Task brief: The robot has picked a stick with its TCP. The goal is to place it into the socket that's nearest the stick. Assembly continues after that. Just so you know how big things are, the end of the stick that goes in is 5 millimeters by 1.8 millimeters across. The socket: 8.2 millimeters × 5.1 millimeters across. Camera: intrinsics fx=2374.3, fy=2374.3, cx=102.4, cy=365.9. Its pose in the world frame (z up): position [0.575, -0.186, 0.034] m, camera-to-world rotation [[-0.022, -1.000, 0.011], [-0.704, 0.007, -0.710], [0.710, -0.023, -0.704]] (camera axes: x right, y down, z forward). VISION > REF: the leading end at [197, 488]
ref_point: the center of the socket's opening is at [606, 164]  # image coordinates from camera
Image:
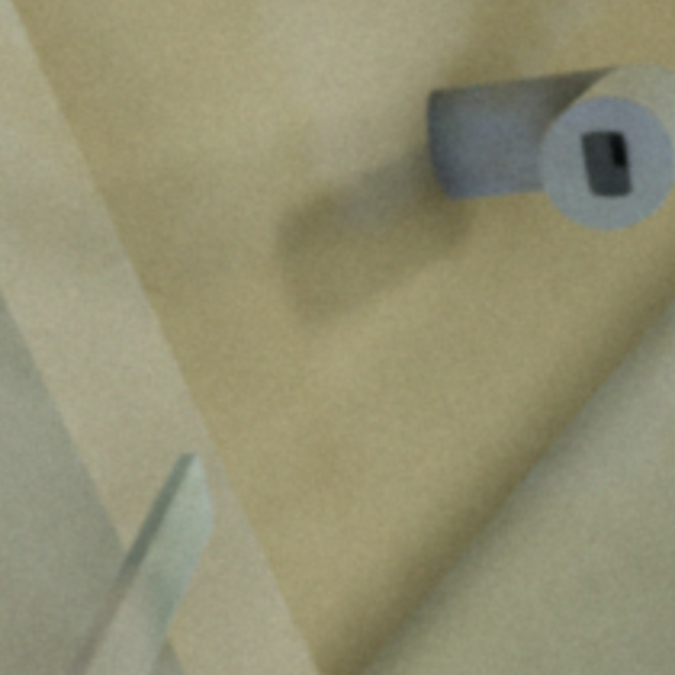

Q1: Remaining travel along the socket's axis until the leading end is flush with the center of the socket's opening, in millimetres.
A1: Hard to tell from nearly end-on: about 150 to 181 mm. A side view would settle it.

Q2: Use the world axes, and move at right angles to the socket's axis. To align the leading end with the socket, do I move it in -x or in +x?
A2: -x
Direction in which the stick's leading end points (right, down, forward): [0.22, -0.27, 0.94]

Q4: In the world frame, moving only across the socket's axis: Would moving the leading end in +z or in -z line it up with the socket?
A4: +z
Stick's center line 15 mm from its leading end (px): [143, 580]

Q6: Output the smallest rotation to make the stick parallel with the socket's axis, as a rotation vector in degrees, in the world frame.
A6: [-5, 1, -4]

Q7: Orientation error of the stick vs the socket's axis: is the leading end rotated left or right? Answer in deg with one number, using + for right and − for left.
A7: -5

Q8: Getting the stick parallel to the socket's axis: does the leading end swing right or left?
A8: Right
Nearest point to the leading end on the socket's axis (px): [272, 549]
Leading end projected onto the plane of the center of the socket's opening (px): [569, 136]

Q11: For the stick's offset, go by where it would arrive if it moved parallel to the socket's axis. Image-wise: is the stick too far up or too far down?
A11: Too far up

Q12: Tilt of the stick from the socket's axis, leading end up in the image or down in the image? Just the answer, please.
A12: Up

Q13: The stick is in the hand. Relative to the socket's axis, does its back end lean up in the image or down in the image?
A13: Down
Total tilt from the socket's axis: 6°
